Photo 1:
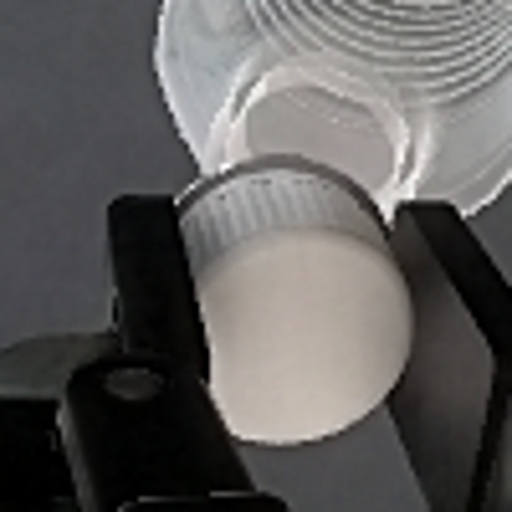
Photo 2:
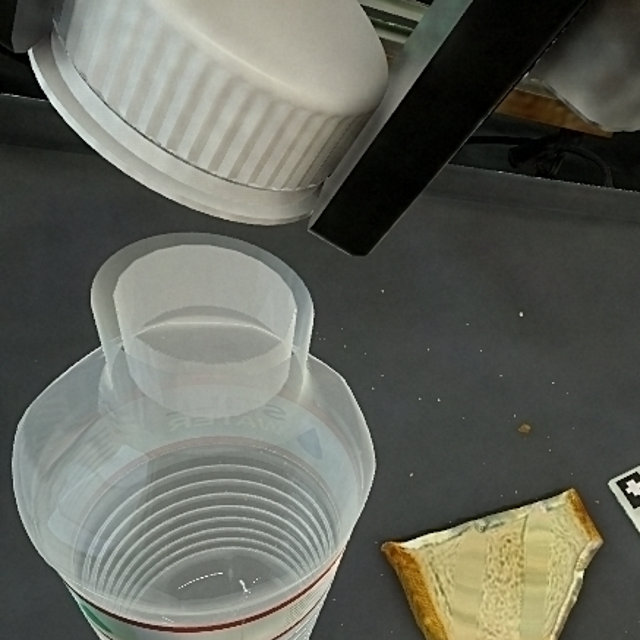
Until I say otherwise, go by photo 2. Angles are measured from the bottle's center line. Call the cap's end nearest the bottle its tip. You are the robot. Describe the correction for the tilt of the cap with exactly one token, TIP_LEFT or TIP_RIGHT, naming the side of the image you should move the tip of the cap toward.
TIP_RIGHT
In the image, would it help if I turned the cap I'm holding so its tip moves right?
Yes
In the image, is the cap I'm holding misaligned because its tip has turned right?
No
